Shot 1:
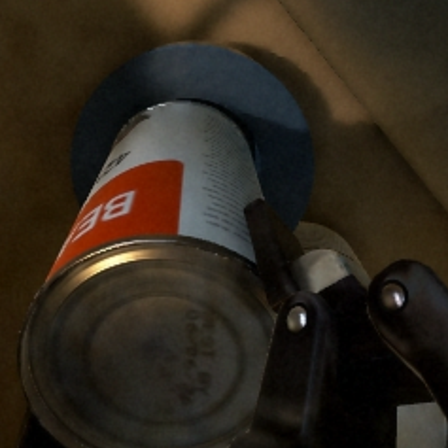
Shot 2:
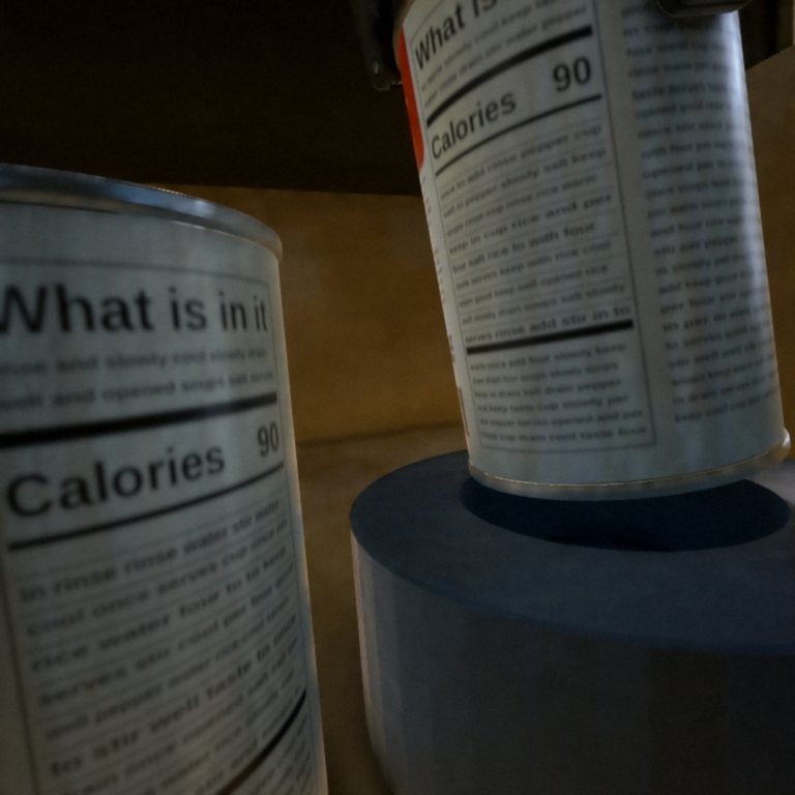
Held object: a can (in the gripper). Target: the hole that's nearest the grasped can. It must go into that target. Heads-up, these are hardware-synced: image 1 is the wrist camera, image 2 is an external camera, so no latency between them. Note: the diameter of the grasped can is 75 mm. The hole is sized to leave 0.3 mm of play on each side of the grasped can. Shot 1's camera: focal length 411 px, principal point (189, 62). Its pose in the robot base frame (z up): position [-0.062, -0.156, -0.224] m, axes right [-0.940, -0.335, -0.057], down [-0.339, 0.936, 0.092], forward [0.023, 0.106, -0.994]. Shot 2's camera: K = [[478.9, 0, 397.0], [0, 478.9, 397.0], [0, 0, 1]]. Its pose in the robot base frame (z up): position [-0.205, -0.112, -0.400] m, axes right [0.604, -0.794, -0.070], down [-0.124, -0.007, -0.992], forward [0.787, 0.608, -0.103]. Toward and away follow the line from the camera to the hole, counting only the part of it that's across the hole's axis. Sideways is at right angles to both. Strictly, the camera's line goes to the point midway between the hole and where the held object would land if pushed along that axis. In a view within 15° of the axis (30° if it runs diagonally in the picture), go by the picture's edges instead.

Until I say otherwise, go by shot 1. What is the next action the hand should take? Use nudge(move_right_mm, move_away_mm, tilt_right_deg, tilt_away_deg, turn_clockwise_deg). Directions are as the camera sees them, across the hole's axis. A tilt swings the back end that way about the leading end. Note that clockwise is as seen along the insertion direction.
nudge(4.5, 1.2, -3, -6, 0)
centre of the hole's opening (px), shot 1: (190, 166)
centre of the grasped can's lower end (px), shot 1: (181, 169)
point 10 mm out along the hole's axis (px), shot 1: (189, 173)
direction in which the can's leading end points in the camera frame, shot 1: [0.02, -0.20, 0.98]
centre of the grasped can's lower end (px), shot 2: (609, 450)
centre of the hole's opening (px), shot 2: (603, 489)
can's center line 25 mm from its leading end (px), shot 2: (595, 357)
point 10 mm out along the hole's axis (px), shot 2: (602, 452)
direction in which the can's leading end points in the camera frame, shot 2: [0.19, 0.98, 0.10]
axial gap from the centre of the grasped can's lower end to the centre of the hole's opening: 9.6 mm
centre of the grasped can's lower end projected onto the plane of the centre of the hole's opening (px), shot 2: (610, 485)
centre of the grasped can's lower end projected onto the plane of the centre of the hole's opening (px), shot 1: (182, 163)
